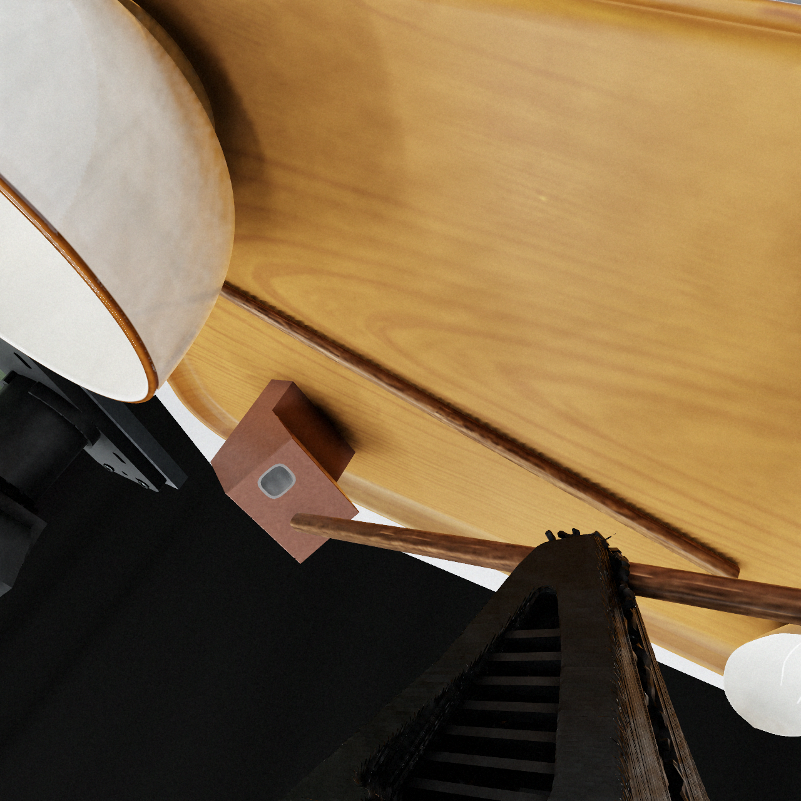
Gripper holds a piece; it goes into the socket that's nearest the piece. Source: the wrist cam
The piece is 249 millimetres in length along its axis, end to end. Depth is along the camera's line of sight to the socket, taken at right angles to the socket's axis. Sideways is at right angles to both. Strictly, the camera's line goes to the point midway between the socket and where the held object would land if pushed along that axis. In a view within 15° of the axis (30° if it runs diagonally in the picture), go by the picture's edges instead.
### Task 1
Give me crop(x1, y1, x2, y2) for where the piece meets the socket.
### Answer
crop(180, 420, 370, 610)
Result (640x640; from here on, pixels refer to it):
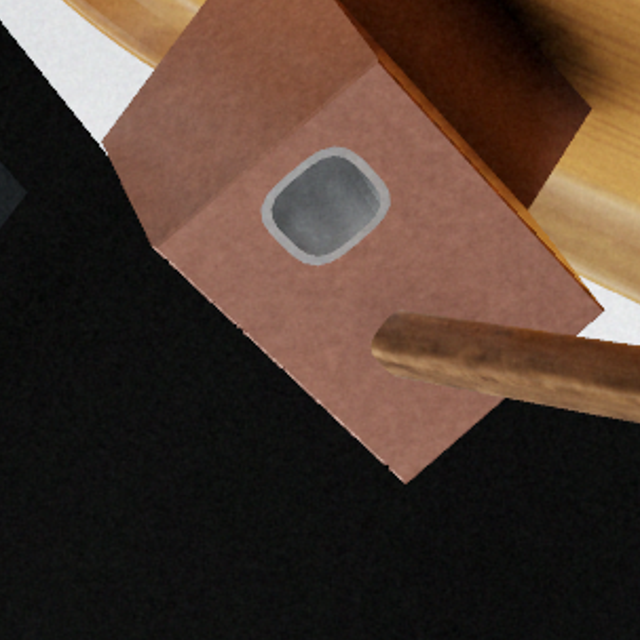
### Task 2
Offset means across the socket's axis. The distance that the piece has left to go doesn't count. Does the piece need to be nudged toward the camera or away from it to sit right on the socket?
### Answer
Away from it
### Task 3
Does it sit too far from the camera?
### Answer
No.
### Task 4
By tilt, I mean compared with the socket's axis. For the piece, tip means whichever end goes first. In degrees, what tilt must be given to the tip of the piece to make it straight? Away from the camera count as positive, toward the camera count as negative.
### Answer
-17°
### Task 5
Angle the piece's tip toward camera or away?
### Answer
toward
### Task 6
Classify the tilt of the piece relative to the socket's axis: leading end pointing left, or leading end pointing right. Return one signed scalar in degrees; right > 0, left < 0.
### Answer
-21
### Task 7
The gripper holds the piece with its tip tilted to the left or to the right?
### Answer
The tip is tilted to the left.
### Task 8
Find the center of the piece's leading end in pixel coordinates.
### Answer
(396, 343)
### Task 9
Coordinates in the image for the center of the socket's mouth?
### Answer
(326, 206)
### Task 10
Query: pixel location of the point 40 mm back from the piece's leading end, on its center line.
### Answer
(608, 378)
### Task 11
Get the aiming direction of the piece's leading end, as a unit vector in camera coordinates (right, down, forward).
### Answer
[-0.59, 0.06, 0.80]
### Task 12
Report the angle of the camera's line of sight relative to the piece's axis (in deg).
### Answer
28°
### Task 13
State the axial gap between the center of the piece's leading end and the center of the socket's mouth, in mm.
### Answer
31 mm
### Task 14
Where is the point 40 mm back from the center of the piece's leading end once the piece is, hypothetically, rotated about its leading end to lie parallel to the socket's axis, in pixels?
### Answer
(539, 572)
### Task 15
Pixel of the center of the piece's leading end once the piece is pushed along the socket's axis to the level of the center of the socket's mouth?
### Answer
(309, 202)
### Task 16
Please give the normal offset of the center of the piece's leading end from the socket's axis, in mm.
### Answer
2 mm
